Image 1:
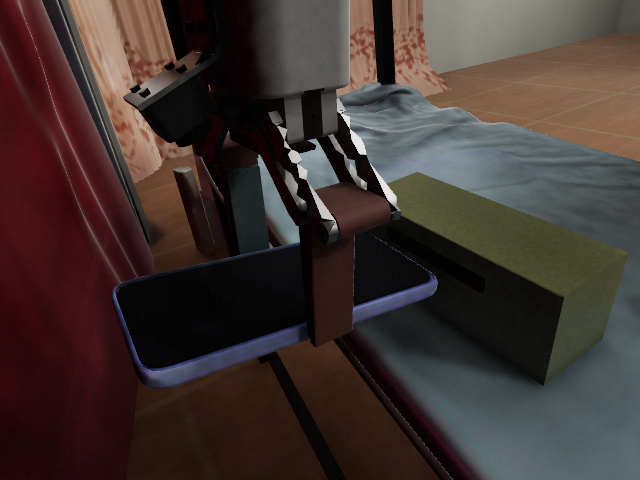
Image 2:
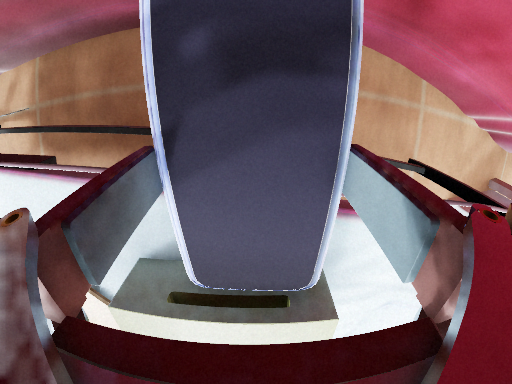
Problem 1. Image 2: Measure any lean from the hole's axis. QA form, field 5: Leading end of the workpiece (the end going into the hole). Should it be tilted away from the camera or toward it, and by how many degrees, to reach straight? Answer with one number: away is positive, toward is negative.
-11°

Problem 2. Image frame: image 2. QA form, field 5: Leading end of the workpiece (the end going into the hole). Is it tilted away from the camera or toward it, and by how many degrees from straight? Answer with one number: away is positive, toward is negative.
11°

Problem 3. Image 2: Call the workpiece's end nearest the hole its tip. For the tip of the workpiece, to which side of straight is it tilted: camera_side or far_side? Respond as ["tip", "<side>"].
["tip", "far_side"]

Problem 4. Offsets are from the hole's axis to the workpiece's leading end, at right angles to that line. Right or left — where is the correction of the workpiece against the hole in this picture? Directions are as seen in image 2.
Left

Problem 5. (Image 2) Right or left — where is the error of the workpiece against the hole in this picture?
Right

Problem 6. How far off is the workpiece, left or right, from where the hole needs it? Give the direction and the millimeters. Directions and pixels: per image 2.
17.2 mm right

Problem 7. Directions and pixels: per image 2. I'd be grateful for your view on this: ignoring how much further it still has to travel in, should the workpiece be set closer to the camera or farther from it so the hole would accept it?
closer

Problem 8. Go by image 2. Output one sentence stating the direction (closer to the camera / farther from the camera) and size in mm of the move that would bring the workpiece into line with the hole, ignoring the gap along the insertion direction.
Move it 2.1 mm closer to the camera.
